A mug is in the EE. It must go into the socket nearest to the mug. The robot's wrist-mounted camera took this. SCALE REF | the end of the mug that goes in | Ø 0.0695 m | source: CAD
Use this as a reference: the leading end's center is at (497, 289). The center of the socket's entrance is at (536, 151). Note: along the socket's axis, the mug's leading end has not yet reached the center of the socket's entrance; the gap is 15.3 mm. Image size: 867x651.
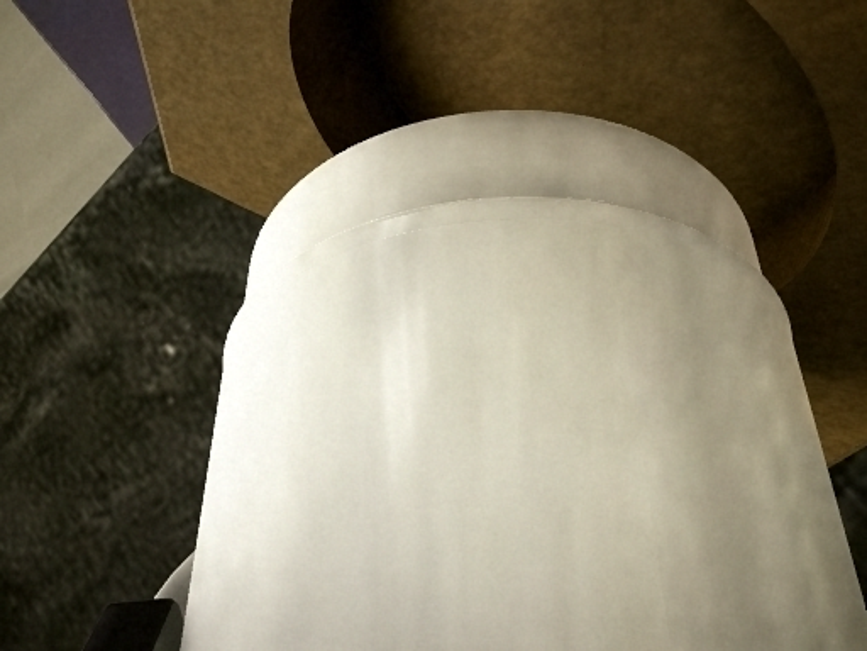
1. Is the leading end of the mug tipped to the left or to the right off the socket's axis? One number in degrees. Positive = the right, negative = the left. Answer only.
-24

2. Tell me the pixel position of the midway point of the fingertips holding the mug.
(513, 605)

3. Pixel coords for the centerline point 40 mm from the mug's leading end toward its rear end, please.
(513, 576)

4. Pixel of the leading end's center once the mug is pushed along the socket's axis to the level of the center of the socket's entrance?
(540, 207)

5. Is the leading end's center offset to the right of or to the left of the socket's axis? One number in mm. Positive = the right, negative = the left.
4.1

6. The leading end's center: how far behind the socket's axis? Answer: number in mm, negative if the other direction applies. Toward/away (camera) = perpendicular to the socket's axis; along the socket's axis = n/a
10.8

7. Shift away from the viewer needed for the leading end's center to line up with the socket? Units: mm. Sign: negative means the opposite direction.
-10.8

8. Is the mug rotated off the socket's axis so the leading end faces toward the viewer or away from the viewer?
Away

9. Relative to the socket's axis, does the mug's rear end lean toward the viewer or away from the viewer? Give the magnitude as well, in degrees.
Toward, 12°

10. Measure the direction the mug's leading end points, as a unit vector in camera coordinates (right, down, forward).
[0.00, -0.82, 0.57]
